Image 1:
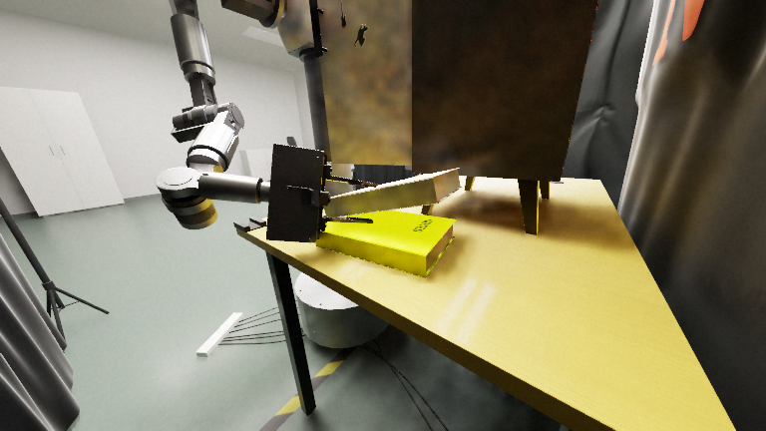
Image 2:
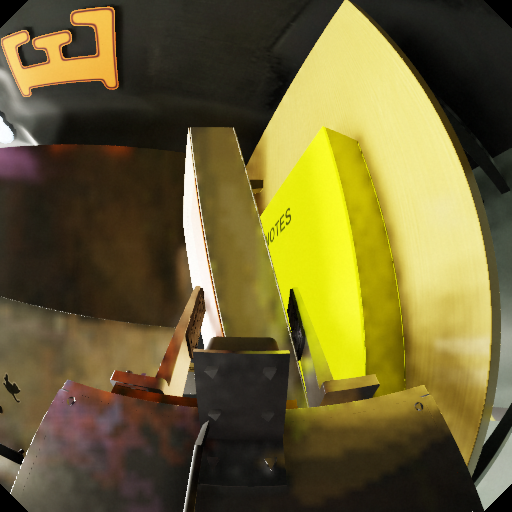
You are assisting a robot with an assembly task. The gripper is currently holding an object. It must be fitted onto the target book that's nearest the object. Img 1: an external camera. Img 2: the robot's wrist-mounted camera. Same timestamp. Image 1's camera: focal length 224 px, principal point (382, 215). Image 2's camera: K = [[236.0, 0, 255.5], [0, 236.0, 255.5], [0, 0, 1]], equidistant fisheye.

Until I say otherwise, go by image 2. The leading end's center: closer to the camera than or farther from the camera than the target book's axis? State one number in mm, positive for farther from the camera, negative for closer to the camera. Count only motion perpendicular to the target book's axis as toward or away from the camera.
30.1
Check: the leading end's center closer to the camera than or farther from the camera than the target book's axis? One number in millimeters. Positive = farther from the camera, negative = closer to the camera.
30.1
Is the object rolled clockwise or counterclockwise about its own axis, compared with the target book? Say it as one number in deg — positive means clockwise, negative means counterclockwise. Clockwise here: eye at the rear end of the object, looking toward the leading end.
0
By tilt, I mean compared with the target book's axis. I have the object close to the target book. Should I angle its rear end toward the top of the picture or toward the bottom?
Top
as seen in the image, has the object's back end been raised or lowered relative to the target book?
it's been lowered.
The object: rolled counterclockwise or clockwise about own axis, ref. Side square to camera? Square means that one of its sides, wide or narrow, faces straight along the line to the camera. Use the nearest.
Counterclockwise
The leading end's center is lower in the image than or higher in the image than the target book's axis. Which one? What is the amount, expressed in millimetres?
Lower, 0.9 mm
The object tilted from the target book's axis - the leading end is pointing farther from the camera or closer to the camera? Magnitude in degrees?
Farther, 2 degrees
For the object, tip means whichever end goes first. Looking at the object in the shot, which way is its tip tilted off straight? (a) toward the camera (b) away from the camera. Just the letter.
b
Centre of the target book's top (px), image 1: (386, 223)
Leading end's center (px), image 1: (395, 202)
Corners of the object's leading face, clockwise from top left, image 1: (326, 218), (372, 202), (463, 186), (437, 204)
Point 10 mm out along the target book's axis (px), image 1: (385, 219)
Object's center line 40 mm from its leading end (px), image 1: (391, 183)
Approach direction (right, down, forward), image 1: [0.04, 0.95, 0.32]
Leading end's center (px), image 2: (240, 284)
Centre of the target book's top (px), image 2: (290, 287)
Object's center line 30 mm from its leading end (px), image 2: (210, 289)
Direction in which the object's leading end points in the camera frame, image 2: [0.93, -0.12, 0.34]
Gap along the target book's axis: 38.2 mm
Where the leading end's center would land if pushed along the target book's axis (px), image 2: (277, 287)
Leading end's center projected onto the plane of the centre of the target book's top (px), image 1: (395, 219)
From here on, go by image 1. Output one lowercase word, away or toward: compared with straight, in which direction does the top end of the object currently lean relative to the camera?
away
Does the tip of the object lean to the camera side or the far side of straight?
It leans to the camera side, by 9°.
